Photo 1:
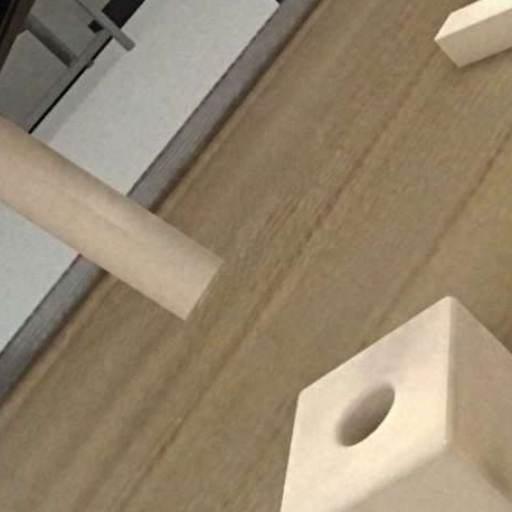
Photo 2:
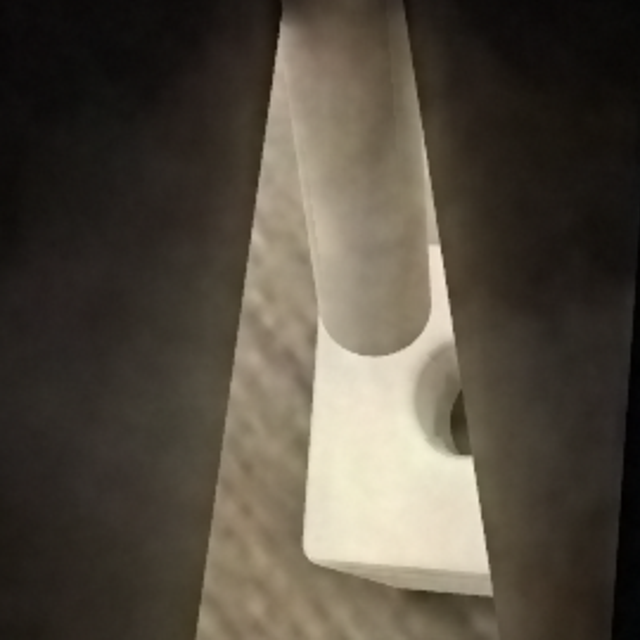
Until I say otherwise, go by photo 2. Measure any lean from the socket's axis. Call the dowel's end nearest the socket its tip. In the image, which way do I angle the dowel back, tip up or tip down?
Tip up
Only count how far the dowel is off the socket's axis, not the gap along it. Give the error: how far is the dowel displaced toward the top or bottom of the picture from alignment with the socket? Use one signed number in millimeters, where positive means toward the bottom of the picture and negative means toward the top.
-2.0 mm
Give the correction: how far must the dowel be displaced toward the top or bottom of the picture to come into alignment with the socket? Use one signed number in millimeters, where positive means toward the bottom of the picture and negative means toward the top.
+2.0 mm
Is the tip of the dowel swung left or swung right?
It's swung left.
